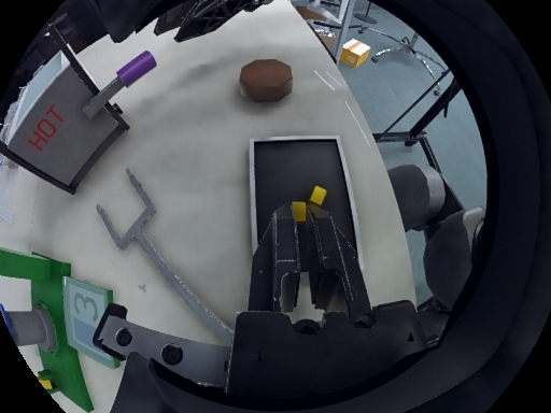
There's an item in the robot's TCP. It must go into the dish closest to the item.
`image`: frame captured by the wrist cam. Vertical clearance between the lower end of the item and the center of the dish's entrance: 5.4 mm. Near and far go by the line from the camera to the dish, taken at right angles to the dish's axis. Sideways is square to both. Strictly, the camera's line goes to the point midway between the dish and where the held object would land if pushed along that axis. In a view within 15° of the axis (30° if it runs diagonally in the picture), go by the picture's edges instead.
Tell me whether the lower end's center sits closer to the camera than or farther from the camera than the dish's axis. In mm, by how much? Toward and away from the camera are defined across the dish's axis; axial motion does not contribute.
closer, 12.3 mm
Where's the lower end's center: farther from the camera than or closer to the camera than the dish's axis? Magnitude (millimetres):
closer, 12.3 mm
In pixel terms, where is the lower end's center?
x=297, y=214
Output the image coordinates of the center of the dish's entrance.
x=304, y=198
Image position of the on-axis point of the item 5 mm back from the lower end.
x=298, y=212
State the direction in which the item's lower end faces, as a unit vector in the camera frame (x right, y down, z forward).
[0.04, 0.20, 0.98]
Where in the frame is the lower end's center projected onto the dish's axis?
x=305, y=195
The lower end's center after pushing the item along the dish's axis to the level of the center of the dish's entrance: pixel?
x=296, y=216
